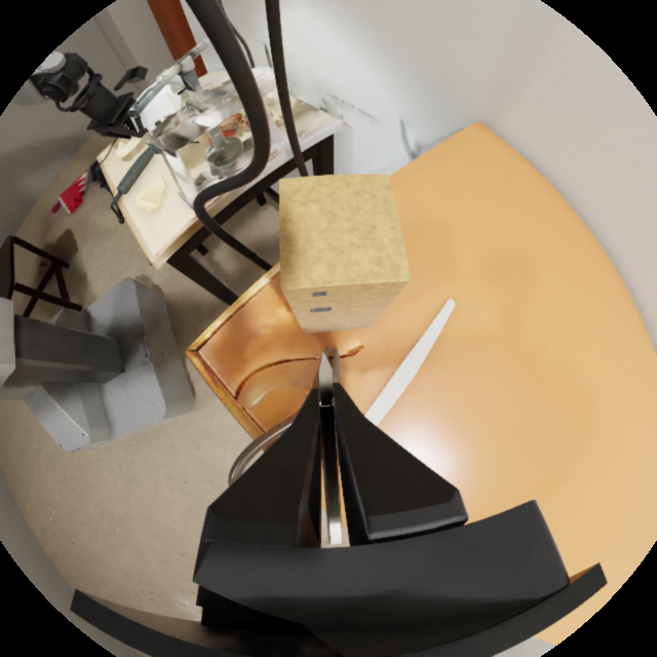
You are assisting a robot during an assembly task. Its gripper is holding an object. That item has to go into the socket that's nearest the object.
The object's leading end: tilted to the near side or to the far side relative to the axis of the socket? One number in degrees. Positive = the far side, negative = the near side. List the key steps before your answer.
Leading end at (323, 351)
50 mm back along its center line: (330, 459)
If it were straight, that would be at (333, 460)
The difference has a component of 1.0 px to the far side
At about 0.67 px/mm, that's 1.0 / 0.67 = 1.5 mm
Its tail end leans asin(1.5 / 50) = 2° that way, so its leading end points to the near side
Answer: -2
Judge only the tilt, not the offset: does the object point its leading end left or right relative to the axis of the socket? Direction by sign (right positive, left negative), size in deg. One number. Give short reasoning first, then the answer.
Leading end at (323, 351)
50 mm back along its center line: (330, 459)
If it were straight, that would be at (333, 460)
The difference has a component of 2.8 px left
At about 2.2 px/mm, that's 2.8 / 2.2 = 1.3 mm
Its tail end leans asin(1.3 / 50) = 1° that way, so its leading end points right
Answer: 1
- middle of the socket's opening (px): (321, 309)
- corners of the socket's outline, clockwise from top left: (311, 308), (330, 307), (330, 310), (312, 312)
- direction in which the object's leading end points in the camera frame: [-0.06, -0.99, 0.14]
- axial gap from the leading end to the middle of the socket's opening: 17.8 mm
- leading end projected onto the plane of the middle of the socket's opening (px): (320, 313)
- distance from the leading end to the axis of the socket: 6.1 mm
